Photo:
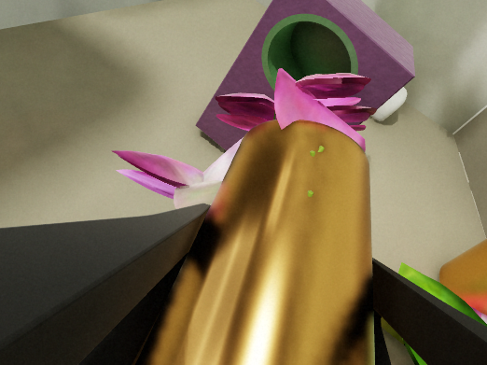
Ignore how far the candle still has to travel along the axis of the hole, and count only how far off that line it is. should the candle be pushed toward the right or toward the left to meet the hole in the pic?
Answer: toward the left
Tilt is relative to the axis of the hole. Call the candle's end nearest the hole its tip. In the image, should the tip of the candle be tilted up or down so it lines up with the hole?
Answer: down
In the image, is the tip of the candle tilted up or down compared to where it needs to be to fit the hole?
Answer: up
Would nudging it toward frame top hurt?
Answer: No
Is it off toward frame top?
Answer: No
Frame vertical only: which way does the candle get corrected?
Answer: Toward the top
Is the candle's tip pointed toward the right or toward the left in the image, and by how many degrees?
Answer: Toward the left, 7°
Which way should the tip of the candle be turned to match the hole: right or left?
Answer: Right
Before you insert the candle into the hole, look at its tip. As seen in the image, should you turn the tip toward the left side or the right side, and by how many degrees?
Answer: The right side, 7 degrees
